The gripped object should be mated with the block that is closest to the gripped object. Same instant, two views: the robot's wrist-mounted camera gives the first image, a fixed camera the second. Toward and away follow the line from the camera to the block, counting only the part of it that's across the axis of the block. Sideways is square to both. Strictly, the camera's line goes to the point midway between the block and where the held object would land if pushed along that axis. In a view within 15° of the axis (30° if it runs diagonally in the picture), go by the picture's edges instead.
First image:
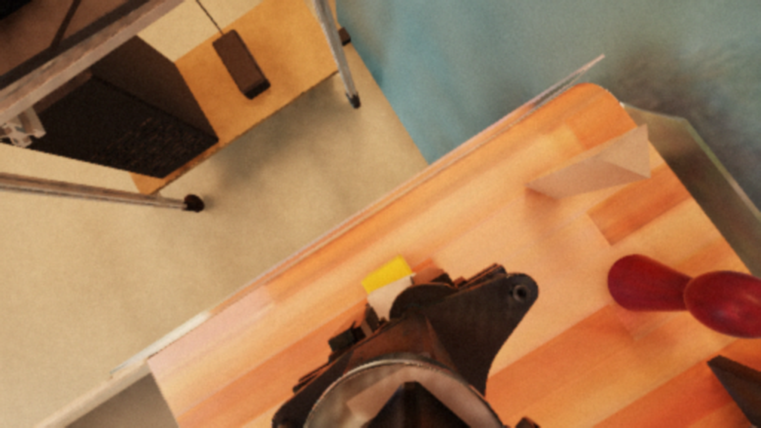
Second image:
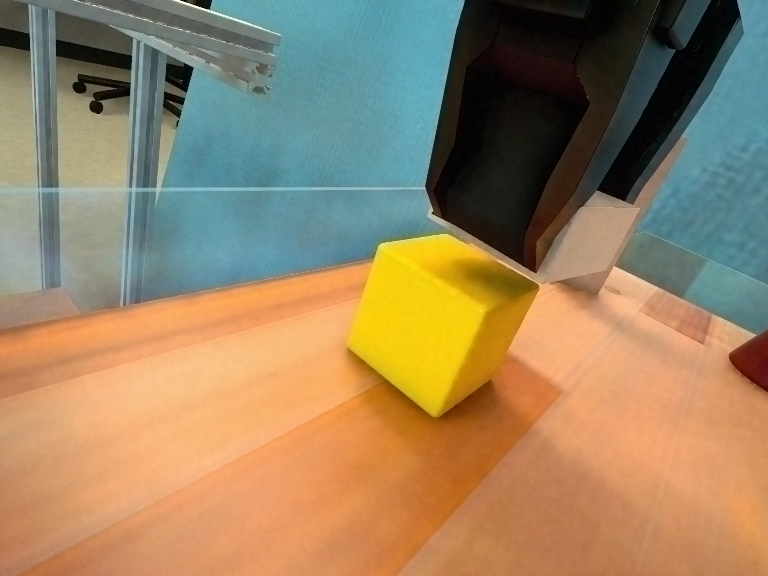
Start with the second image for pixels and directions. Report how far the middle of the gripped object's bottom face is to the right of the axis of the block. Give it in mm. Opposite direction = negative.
9
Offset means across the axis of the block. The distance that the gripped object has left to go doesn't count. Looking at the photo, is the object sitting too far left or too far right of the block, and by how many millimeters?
Too far right, 9 mm
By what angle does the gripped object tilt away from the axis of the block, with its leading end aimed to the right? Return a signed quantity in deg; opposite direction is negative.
1.2
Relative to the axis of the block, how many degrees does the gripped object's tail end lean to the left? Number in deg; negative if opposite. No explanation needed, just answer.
1.2
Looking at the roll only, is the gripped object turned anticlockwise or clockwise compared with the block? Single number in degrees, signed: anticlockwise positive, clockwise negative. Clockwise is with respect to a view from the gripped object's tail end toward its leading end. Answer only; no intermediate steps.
-8.1
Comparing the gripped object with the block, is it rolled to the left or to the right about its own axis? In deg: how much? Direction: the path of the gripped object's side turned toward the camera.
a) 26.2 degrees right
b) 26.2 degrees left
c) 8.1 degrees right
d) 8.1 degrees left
d
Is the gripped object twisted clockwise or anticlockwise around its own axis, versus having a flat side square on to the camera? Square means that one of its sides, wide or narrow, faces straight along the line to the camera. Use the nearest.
Clockwise
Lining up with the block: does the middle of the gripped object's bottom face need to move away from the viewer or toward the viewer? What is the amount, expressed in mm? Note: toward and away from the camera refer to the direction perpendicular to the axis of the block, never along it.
Away, 2 mm
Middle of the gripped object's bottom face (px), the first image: (402, 305)
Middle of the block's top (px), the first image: (393, 289)
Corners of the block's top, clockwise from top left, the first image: (360, 281), (400, 256), (426, 297), (385, 323)
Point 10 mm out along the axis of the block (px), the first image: (392, 293)
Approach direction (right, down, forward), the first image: [0.08, 0.07, 0.99]
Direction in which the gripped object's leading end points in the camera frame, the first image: [0.10, 0.08, 0.99]
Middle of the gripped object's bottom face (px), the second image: (517, 244)
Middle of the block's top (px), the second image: (463, 264)
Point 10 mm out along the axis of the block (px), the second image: (480, 224)
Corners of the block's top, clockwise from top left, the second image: (376, 241), (445, 231), (543, 285), (488, 311)
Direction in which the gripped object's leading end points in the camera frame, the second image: [-0.27, 0.86, 0.43]
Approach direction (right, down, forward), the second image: [-0.30, 0.85, 0.43]
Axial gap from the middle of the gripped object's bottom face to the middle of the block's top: 10 mm
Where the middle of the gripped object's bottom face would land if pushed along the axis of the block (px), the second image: (499, 282)
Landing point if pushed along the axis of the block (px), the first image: (402, 301)
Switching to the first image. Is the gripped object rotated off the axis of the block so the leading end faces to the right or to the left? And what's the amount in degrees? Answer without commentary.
Right, 1.2 degrees
